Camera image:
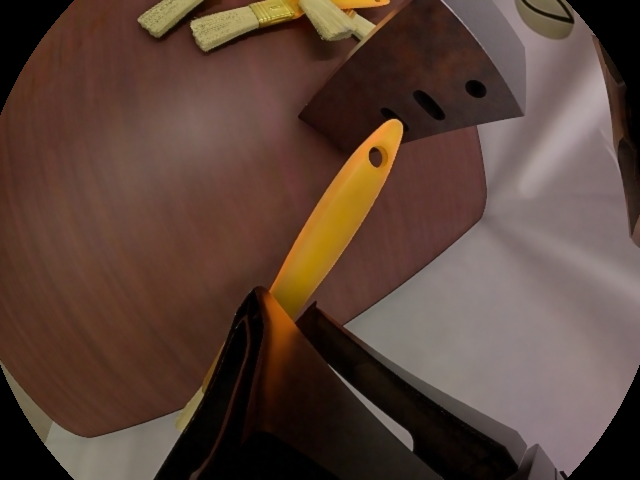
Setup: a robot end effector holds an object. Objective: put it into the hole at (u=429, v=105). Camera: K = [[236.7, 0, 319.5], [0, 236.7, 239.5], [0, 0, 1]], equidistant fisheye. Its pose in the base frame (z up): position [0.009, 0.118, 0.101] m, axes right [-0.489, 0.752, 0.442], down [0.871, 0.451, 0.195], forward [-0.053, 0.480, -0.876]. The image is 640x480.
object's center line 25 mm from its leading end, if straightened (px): (369, 175)
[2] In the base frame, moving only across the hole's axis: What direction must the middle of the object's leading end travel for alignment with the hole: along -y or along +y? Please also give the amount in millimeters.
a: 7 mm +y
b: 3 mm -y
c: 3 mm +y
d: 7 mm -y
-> a
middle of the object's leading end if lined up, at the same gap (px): (416, 133)
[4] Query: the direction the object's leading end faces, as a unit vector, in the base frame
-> [-0.99, 0.00, 0.12]
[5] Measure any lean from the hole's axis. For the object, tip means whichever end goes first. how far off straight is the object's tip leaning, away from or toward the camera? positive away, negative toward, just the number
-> -6°
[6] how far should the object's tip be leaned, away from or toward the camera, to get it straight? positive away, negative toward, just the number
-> +6°
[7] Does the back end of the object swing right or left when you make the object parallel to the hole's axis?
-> right
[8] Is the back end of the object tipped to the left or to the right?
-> left
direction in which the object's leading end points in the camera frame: [0.53, -0.84, -0.05]
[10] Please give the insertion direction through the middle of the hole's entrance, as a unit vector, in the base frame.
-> [-1.00, 0.00, 0.00]
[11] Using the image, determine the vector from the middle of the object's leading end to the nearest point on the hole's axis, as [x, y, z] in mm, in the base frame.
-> [0.0, 7.1, 3.7]
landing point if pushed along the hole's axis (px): (412, 94)
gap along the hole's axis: 16 mm
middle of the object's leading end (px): (398, 121)
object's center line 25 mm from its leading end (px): (364, 175)
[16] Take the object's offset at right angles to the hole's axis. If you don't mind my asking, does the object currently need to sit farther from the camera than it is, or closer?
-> farther
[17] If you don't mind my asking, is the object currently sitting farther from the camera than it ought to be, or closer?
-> closer
